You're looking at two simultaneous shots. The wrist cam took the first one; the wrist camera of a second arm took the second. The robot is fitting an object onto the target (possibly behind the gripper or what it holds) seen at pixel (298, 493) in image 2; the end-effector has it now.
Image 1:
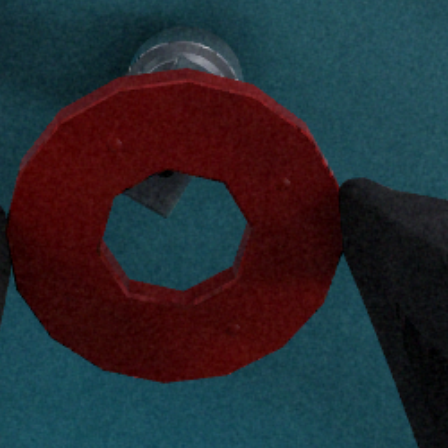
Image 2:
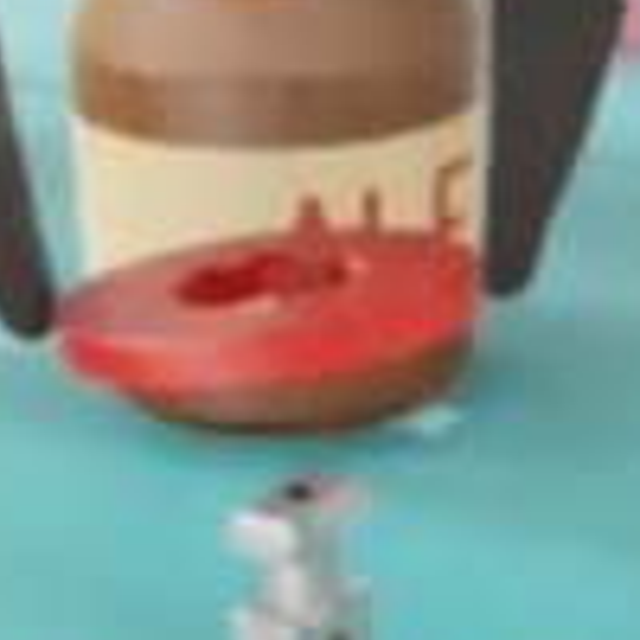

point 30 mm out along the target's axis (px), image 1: (147, 240)
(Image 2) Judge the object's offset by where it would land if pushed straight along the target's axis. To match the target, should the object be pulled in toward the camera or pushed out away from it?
Pulled in
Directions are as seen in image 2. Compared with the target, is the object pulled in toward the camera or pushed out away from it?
Pushed out
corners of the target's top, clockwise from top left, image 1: (165, 116), (211, 144), (164, 217), (119, 191)
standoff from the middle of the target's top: 18 mm
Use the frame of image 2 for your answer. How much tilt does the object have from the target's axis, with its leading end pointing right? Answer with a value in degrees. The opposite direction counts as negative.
5
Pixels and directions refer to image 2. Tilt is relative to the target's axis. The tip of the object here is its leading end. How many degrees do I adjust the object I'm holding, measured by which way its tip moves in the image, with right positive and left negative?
-5°
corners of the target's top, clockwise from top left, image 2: (232, 509), (305, 460), (363, 477), (291, 528)
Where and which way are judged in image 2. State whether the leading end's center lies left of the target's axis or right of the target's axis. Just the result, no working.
left
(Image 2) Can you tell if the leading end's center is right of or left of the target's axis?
left
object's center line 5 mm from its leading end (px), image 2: (263, 277)
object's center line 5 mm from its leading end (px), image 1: (175, 241)
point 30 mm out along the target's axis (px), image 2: (289, 222)
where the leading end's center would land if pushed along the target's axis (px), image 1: (182, 181)
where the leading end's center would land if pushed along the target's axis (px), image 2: (276, 484)
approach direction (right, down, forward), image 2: [0.02, 0.86, 0.50]
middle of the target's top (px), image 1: (164, 167)
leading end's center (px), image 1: (174, 223)
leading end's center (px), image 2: (270, 325)
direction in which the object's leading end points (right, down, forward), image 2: [0.12, 0.91, 0.39]
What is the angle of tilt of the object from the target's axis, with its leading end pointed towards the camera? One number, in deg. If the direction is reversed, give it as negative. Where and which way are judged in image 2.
7
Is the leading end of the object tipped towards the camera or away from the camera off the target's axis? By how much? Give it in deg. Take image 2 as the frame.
7° towards
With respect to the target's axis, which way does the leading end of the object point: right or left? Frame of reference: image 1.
left
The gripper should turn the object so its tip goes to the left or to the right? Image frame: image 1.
So the tip goes to the right.
